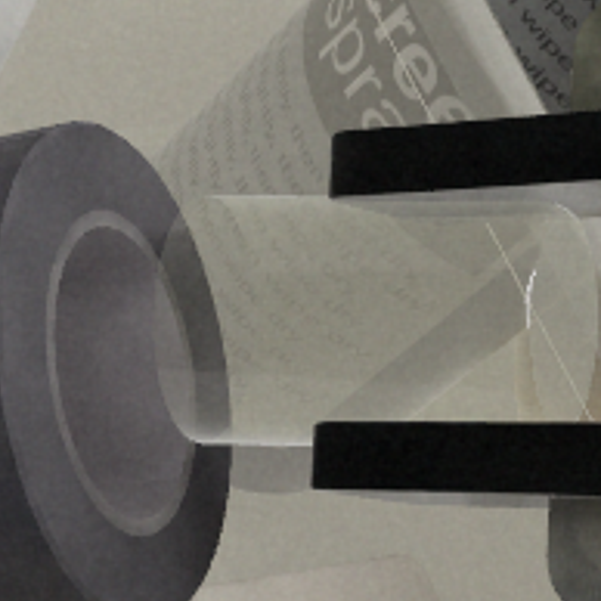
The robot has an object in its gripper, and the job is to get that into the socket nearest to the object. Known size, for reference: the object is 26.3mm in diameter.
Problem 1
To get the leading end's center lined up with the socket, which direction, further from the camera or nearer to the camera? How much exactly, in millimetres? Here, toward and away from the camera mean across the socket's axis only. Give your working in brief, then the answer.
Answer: Leading end at (205, 319), socket at (124, 372)
Gap along the axis ≈ 3.4 mm
Pushed straight in, it lands at (177, 324)
Its miss has a component of 59.6 px further from the camera
Scale that way ≈ 4.09 px/mm
Offset = 59.6 / 4.09 = 14.6 mm
Answer: 14.6 mm nearer
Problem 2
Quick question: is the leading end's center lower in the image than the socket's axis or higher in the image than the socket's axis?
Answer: higher
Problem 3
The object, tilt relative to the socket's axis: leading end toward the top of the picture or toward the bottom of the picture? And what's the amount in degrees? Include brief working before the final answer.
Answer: Leading end at (205, 319)
30 mm back along its center line: (478, 322)
If it were straight, that would be at (475, 275)
The difference has a component of 46.5 px toward the bottom of the picture
At about 9.9 px/mm, that's 46.5 / 9.9 = 4.7 mm
Its back end leans asin(4.7 / 30) = 9° that way, so its leading end points toward the top of the picture
Answer: 9° up
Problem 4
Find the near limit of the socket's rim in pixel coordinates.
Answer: (57, 383)
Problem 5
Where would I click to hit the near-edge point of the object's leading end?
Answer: (152, 326)
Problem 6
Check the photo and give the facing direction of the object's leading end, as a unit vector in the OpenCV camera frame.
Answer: [-0.86, -0.03, 0.51]
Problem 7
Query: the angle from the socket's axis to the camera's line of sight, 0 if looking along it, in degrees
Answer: 64
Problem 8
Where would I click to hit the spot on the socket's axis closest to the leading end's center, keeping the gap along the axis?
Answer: (153, 367)
